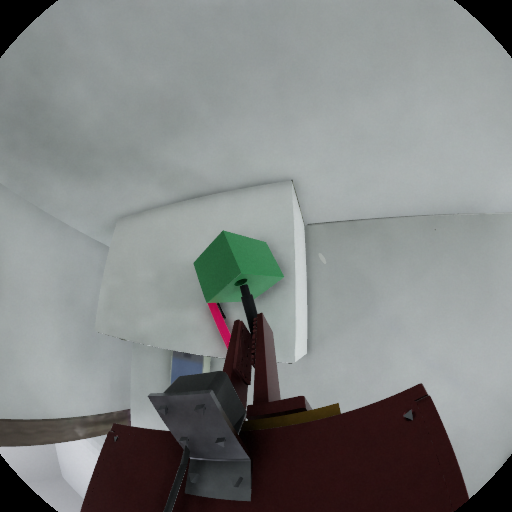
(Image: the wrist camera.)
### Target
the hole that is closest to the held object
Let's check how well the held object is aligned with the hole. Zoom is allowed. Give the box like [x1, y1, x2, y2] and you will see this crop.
[200, 230, 300, 330]
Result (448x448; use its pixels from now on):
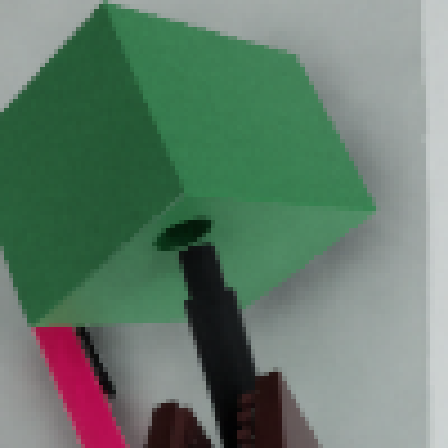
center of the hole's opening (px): (183, 234)
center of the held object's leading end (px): (196, 251)
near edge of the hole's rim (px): (178, 223)
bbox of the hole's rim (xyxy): [153, 217, 212, 250]
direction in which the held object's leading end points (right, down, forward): [-0.27, -0.87, 0.42]
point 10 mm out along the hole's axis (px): (204, 283)
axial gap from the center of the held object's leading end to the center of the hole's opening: 3.1 mm
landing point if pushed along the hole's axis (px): (190, 236)
